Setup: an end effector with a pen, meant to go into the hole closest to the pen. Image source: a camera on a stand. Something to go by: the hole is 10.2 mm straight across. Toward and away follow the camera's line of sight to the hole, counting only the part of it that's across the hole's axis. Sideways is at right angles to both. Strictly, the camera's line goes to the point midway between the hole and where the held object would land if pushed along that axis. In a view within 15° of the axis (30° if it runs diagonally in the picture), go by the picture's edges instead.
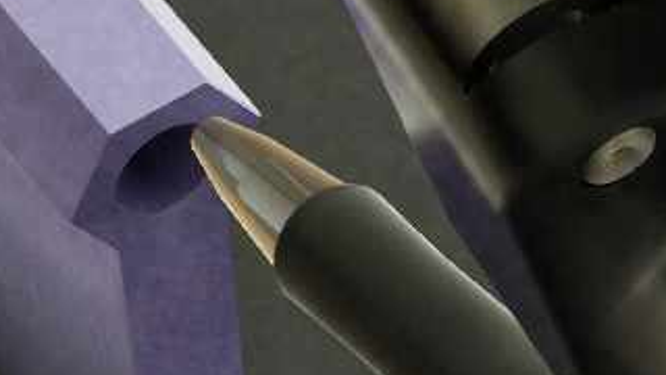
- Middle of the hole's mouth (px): (166, 169)
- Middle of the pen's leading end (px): (208, 134)
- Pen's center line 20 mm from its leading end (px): (346, 255)
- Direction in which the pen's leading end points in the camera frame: [-0.60, -0.52, 0.60]
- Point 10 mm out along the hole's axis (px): (230, 245)
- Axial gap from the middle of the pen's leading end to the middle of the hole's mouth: 1 mm
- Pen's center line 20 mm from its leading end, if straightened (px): (338, 287)
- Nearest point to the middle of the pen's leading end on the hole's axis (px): (172, 177)
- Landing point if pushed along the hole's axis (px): (201, 126)

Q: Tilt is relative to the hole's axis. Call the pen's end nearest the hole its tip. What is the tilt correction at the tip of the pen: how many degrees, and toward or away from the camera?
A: 7.3° toward the camera

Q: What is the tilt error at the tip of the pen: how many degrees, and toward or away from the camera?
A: 7.3° away from the camera

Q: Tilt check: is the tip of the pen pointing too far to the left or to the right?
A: left

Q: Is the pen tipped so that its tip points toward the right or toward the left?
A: Its tip points toward the left.

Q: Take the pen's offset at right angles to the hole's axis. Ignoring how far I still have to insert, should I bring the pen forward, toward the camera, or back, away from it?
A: I should bring it back.

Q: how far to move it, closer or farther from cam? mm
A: farther, 2 mm
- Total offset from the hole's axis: 5 mm
